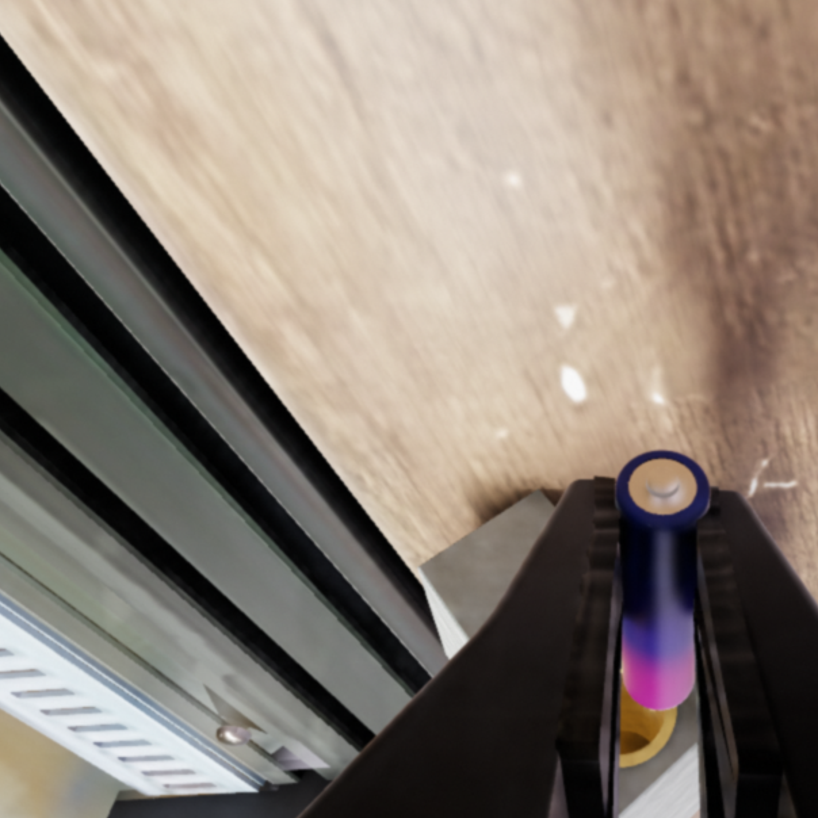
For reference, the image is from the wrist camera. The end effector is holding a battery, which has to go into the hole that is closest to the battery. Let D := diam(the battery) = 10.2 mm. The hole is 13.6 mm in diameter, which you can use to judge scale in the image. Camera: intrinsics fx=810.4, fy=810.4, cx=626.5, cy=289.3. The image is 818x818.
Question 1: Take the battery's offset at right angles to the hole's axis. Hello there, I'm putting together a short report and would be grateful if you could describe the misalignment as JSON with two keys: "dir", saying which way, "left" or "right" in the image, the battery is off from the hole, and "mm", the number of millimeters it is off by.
{"dir": "right", "mm": 5.5}
